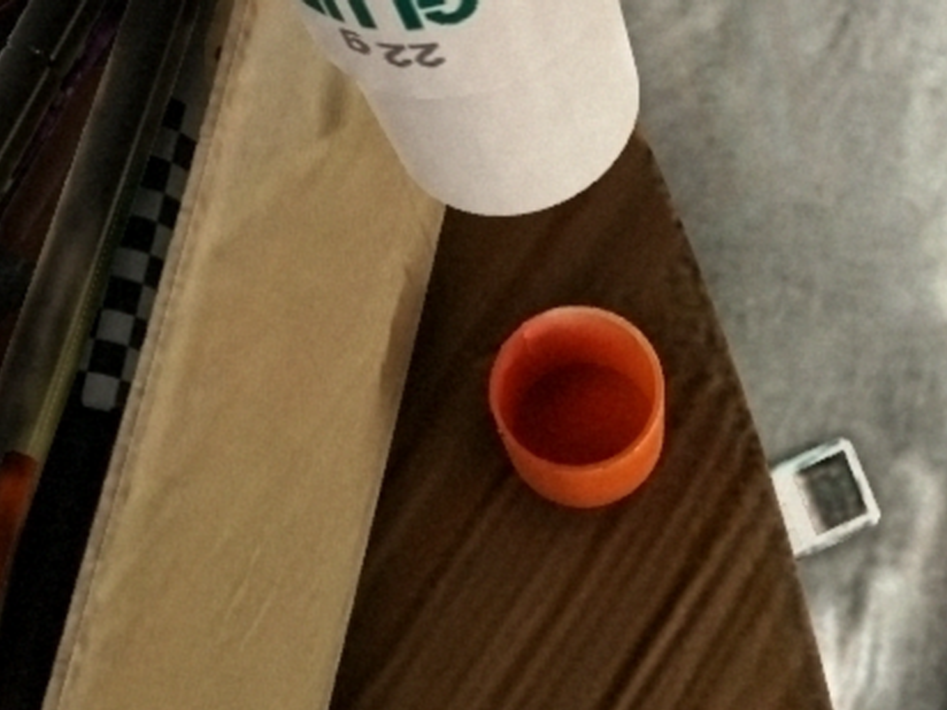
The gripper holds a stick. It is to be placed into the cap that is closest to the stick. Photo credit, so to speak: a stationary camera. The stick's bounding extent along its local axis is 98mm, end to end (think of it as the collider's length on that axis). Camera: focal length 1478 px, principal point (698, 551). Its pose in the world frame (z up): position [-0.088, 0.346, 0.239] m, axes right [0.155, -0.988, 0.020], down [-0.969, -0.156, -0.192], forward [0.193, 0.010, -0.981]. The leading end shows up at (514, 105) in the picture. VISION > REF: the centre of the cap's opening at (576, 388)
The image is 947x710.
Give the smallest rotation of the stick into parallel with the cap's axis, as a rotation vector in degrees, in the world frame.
[9, -7, 0]
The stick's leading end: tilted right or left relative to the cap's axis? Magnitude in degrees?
Right, 6°
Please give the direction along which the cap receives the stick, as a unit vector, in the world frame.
[0.00, 0.00, -1.00]
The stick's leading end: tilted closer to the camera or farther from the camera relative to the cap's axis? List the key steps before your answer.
If it were straight, the stick would be seen about 28° from end-on
It's seen about 38° from end-on
Its tail end leans 38 - 28 = 10° farther from the camera, so its leading end points closer to the camera
=> Closer
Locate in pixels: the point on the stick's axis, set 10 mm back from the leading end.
(486, 35)
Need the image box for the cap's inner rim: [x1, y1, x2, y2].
[495, 312, 656, 466]
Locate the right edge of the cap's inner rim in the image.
(654, 372)
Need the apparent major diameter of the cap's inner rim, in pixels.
161 px
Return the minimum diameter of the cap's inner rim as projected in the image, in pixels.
151 px
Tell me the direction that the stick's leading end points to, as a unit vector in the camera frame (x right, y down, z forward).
[0.12, 0.32, 0.94]
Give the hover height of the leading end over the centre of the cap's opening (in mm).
86.8 mm
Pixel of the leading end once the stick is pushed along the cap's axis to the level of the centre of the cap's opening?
(573, 387)
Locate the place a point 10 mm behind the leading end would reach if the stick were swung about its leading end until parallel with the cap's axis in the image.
(502, 48)
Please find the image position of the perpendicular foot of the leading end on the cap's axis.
(518, 106)
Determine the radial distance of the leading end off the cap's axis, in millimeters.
0.4 mm
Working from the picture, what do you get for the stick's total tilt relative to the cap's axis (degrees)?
11°
